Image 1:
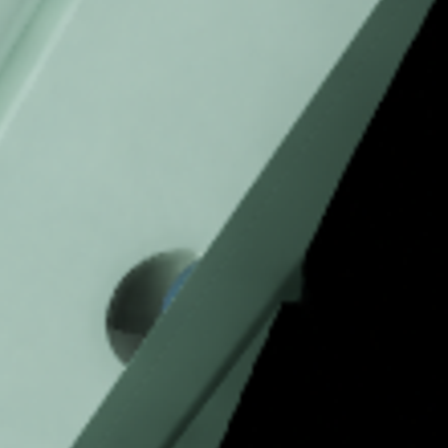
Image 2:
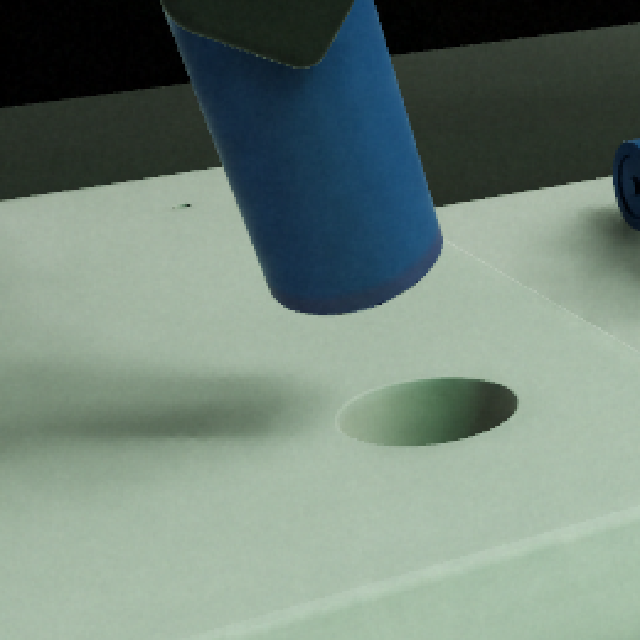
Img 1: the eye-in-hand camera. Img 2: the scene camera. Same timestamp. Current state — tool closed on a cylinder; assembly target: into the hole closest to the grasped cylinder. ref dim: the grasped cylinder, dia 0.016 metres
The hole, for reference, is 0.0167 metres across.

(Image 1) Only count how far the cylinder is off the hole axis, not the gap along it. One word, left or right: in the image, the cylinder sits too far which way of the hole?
right

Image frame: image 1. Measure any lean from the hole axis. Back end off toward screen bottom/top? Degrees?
Toward screen top, 20°

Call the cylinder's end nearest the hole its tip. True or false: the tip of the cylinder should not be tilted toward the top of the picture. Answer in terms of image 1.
False

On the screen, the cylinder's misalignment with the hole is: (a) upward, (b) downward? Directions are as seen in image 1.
(a) upward

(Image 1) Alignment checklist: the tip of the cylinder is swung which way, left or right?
right

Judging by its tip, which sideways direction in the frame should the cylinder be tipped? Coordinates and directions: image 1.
Left
